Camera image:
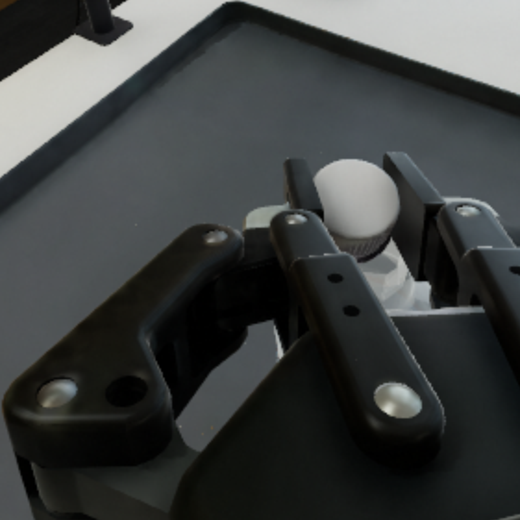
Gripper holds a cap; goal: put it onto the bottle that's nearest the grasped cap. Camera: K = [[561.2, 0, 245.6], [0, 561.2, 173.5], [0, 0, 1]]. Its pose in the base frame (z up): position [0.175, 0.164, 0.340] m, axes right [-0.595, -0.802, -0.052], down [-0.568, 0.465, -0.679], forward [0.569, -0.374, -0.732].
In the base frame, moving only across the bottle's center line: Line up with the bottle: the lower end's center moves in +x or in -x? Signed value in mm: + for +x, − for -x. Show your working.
Move right ≈ 9.7 mm, along [-0.78, -0.62, 0.00]
Move away from the camera ≈ -2.5 mm, along [0.62, -0.78, 0.00]
x: 9.7 × -0.78 + -2.5 × 0.62 = -9.1 mm
So: -9.1
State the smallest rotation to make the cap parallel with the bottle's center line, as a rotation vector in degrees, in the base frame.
[5, 11, 0]
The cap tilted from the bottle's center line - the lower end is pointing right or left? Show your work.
Lower end at (346, 222)
10 mm back along its center line: (351, 207)
If it were straight, that would be at (348, 201)
The difference has a component of 3.4 px right
At about 3.54 px/mm, that's 3.4 / 3.54 = 1.0 mm
Its rear end leans asin(1.0 / 10) = 6° that way, so its lower end points left
So: Left
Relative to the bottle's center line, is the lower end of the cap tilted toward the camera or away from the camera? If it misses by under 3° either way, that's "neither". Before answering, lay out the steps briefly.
Lower end at (346, 222)
10 mm back along its center line: (351, 207)
If it were straight, that would be at (348, 201)
The difference has a component of 5.2 px toward the camera
At about 2.66 px/mm, that's 5.2 / 2.66 = 2.0 mm
Its rear end leans asin(2.0 / 10) = 12° that way, so its lower end points away from the camera
So: Away
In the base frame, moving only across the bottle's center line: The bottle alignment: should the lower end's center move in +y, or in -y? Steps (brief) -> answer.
Move right ≈ 9.7 mm, along [-0.78, -0.62, 0.00]
Move away from the camera ≈ -2.5 mm, along [0.62, -0.78, 0.00]
y: 9.7 × -0.62 + -2.5 × -0.78 = -4.1 mm
So: -y
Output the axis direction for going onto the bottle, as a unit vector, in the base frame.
[0.00, 0.00, -1.00]
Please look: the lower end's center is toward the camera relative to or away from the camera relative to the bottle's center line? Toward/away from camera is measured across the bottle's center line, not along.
Away
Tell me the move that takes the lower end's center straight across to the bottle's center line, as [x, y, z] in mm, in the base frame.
[-9.2, -4.0, 0.0]
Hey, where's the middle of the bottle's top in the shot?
(375, 248)
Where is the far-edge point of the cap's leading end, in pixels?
(353, 184)
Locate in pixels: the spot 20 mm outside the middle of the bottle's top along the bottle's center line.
(383, 207)
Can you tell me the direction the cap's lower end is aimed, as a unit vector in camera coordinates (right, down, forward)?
[0.01, 0.51, 0.86]
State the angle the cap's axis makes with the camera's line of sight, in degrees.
27
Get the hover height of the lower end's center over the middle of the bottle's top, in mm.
7.1
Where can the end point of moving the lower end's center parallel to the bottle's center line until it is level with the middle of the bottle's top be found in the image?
(344, 236)
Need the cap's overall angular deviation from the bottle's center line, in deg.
13
